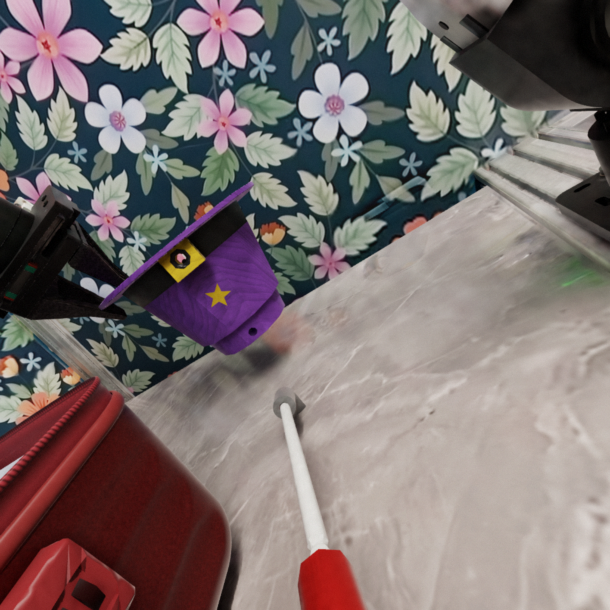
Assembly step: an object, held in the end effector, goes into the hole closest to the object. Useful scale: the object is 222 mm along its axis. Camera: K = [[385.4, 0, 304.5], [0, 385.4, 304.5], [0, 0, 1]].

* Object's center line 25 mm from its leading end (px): (287, 416)
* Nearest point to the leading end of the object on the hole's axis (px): (284, 408)
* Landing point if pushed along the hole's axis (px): (284, 403)
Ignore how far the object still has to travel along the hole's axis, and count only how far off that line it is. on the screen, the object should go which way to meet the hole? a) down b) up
a
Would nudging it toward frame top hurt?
Yes
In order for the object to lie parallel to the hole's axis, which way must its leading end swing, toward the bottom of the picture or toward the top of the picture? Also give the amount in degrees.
Down, 5.2°
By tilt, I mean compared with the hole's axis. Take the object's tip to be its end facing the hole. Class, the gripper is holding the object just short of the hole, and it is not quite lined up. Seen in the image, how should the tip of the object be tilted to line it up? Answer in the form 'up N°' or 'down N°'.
down 5.2°
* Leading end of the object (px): (283, 404)
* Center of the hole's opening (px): (284, 407)
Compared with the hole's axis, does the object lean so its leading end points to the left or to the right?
Left
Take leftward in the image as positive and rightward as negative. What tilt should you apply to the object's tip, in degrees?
-4.7°
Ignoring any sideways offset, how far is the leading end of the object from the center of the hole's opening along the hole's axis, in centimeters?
Unclear from nearly end-on: roughly 0.00 to 1.90 cm. A side view would settle it.
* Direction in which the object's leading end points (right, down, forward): [-0.13, -0.04, 0.99]
